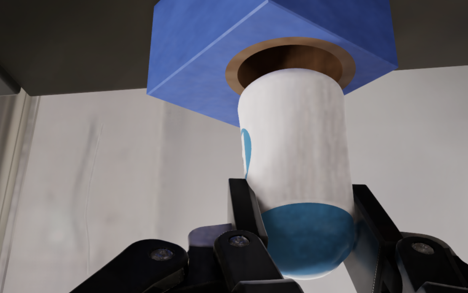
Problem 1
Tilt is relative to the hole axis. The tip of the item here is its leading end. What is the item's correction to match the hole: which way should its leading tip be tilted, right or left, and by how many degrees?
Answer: Right, 2.5 degrees
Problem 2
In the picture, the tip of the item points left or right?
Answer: left
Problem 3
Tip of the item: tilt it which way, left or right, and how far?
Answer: 2.5° to the right
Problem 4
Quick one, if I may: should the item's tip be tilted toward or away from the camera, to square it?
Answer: Toward
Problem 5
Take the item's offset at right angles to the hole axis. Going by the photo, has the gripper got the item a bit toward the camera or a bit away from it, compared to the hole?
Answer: A bit toward the camera, 8.1 mm.
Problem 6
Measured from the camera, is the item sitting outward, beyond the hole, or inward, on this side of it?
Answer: Inward
